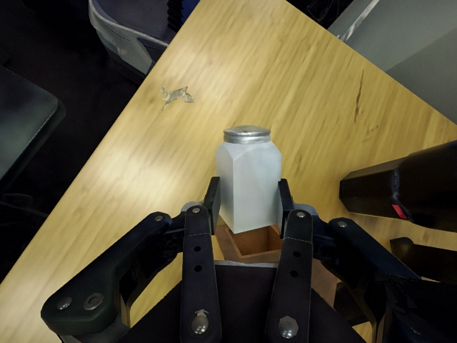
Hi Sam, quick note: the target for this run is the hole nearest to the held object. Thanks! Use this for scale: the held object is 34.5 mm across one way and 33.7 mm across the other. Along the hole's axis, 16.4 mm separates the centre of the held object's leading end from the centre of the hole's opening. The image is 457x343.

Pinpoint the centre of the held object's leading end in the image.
[246, 217]
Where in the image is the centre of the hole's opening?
[257, 237]
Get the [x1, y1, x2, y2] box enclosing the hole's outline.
[228, 223, 290, 255]
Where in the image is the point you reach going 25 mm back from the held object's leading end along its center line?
[246, 186]
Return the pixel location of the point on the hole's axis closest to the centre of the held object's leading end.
[257, 218]
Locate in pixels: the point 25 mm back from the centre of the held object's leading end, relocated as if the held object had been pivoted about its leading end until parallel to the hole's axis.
[247, 186]
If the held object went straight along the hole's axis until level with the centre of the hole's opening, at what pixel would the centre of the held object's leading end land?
[246, 237]
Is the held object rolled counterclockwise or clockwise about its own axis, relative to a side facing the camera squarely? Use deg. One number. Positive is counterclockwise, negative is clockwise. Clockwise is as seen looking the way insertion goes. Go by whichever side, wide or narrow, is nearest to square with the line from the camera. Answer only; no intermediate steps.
26
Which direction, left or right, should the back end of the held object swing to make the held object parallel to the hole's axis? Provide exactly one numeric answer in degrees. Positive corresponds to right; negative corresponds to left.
1
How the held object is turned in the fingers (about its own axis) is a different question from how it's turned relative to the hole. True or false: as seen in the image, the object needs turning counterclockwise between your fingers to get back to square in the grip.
False
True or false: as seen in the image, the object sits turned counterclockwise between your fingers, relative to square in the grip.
True
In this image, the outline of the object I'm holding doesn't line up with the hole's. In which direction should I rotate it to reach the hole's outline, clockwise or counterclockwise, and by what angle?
Clockwise, 6°.
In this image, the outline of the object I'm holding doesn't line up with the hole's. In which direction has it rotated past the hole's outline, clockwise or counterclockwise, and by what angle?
Counterclockwise, 6°.
